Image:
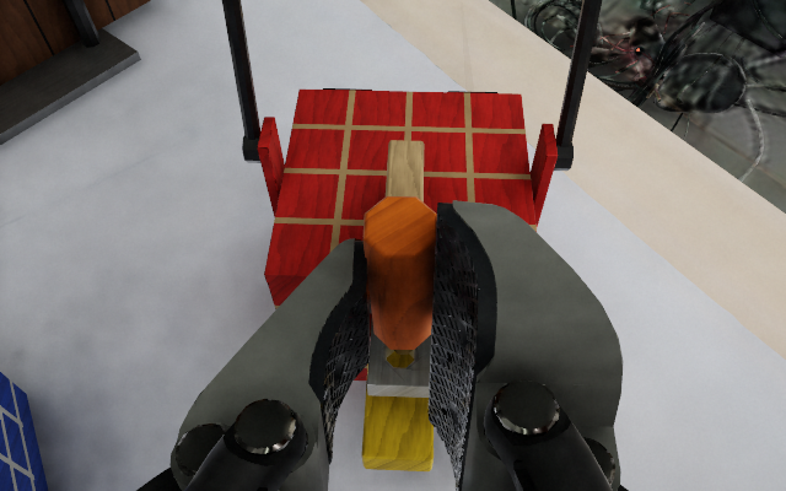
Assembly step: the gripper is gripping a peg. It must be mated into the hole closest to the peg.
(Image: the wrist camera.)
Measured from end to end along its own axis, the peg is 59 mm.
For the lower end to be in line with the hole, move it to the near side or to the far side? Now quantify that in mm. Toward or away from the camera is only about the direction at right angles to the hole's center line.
0.1 mm to the near side
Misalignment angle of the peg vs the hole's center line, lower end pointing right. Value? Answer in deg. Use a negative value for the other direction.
1
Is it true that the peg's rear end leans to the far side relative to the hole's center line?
No
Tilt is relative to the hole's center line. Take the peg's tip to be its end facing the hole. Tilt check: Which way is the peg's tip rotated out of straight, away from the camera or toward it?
The tip is rotated 5° away from the camera.
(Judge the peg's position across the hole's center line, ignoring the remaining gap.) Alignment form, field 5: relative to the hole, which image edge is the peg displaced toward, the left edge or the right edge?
Right edge
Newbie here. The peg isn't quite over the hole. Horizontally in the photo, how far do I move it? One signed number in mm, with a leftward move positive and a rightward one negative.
+0.7 mm
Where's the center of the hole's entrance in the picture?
[400, 353]
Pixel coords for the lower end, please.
[403, 348]
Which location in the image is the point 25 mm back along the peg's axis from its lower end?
[402, 306]
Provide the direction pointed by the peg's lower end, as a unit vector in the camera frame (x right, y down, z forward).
[0.02, 0.51, 0.86]
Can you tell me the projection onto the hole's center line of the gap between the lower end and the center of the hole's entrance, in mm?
2.4
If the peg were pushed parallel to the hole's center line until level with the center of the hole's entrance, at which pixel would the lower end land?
[403, 352]
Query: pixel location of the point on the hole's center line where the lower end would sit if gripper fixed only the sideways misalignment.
[400, 348]
